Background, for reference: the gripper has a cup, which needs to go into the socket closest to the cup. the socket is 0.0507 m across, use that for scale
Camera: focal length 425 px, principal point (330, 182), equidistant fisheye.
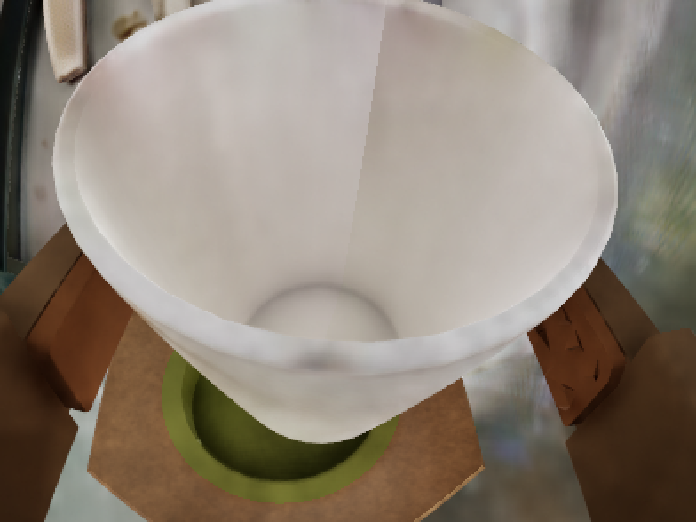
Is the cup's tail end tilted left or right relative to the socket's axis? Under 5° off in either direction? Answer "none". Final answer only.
none
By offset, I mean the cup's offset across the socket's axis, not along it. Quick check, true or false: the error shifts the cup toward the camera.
False
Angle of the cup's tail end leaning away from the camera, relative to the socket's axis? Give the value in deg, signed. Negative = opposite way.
-7
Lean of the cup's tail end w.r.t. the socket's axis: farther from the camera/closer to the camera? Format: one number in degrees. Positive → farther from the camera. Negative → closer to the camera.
-7
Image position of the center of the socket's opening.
(279, 385)
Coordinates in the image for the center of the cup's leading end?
(319, 357)
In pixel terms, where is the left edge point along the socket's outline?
(181, 385)
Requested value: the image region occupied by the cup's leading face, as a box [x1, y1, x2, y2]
[229, 281, 407, 444]
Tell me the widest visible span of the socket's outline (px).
199 px
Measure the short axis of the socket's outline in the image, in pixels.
175 px
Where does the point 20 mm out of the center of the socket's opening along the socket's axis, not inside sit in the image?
(273, 346)
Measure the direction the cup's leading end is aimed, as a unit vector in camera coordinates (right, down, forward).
[-0.05, 0.71, 0.71]
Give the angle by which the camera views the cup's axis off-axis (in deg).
21°
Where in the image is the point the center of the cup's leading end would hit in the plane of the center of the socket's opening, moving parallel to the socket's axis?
(319, 369)
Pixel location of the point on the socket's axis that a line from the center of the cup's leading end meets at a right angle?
(277, 373)
